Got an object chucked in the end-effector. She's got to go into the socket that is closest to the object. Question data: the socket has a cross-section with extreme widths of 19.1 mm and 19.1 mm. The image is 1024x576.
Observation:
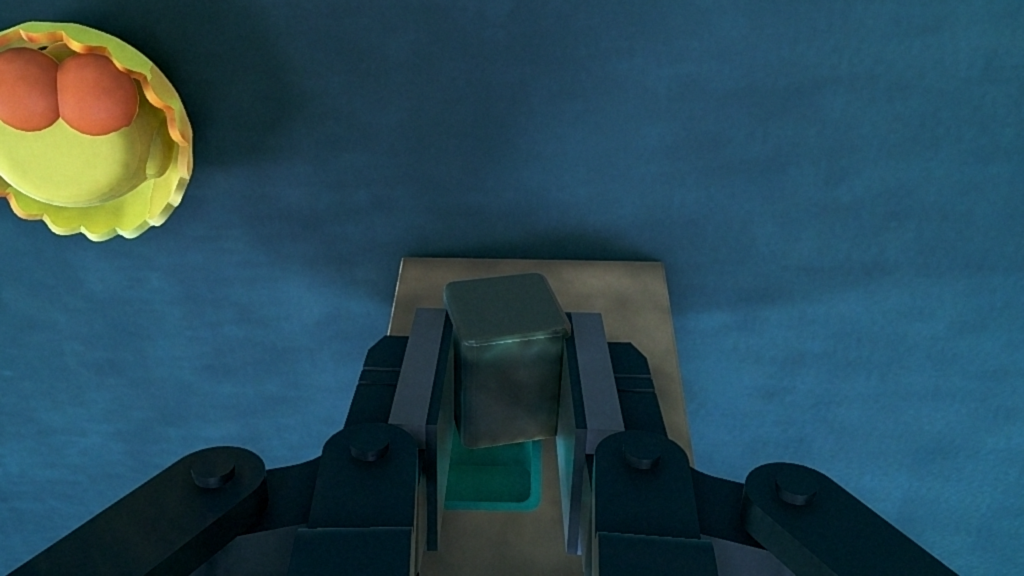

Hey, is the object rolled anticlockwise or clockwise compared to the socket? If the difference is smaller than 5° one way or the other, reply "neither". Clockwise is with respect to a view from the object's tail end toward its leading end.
anticlockwise
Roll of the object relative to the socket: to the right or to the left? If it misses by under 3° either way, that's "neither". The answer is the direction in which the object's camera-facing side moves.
right
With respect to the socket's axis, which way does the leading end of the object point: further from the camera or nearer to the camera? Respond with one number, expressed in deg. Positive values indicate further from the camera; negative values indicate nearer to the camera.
-7
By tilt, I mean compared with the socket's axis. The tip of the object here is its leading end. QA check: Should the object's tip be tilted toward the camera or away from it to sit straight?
The tip should be tilted 7° away from the camera.
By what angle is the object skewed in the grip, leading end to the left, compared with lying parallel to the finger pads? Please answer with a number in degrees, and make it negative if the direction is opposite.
0
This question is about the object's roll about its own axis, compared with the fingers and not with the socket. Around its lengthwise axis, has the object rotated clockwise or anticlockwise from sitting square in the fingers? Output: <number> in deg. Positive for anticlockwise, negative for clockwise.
15
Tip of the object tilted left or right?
Left
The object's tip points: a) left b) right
a
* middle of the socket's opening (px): (479, 459)
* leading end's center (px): (502, 411)
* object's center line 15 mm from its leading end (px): (504, 342)
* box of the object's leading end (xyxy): [443, 373, 566, 453]
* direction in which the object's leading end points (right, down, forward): [-0.03, 0.84, 0.54]
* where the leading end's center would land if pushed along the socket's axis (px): (502, 458)
